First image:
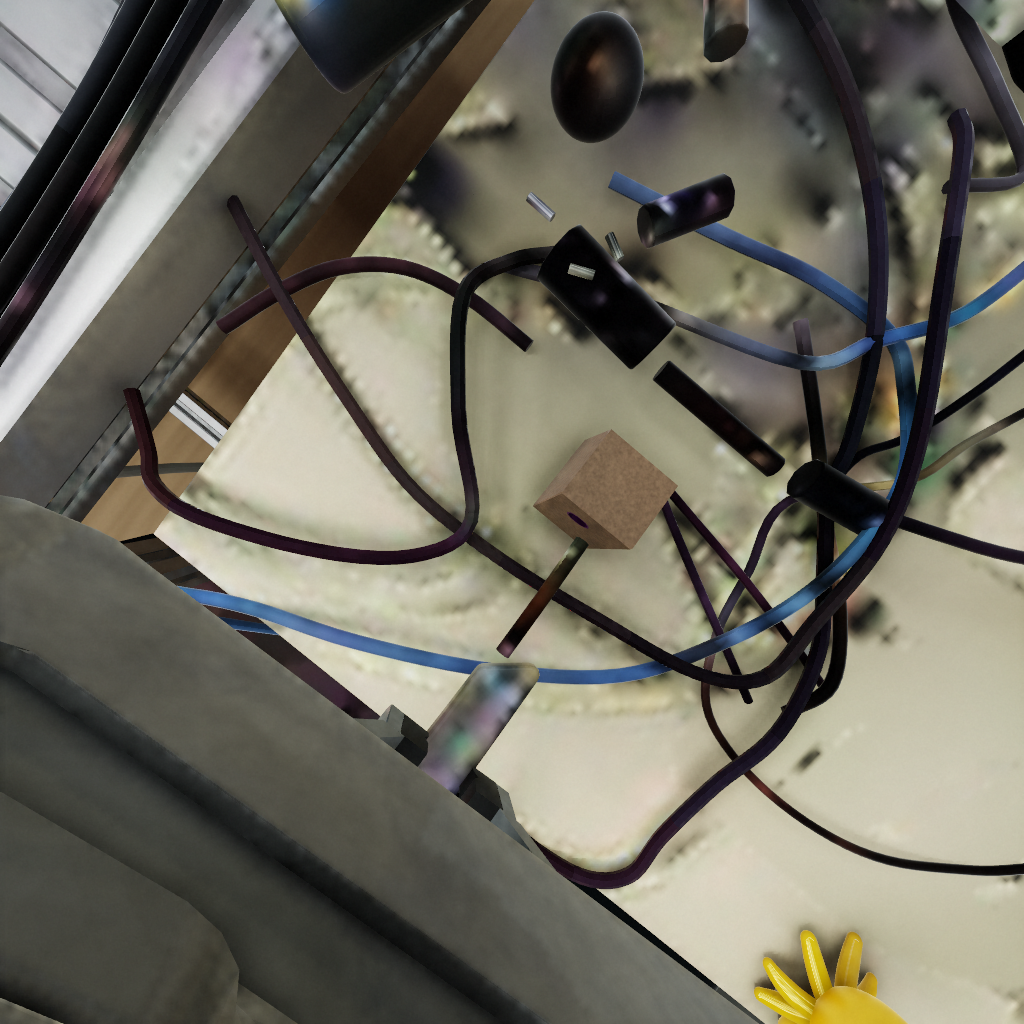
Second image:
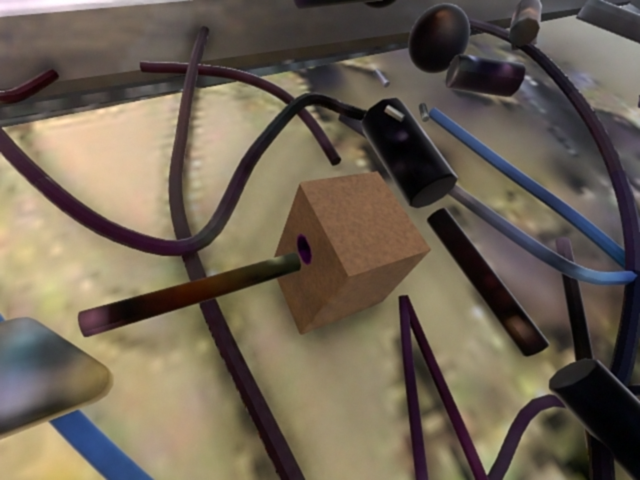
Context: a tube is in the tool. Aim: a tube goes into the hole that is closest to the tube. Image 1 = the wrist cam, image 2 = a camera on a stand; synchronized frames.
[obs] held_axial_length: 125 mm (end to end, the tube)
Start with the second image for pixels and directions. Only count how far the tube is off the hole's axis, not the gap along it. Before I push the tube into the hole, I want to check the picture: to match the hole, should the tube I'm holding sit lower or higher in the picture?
higher
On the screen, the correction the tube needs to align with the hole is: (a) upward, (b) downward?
(a) upward
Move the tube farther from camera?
Yes
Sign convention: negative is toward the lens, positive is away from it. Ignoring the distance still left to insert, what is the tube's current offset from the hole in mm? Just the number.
-5.8
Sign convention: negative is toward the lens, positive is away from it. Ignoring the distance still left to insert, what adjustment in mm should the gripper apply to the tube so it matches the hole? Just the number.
5.8
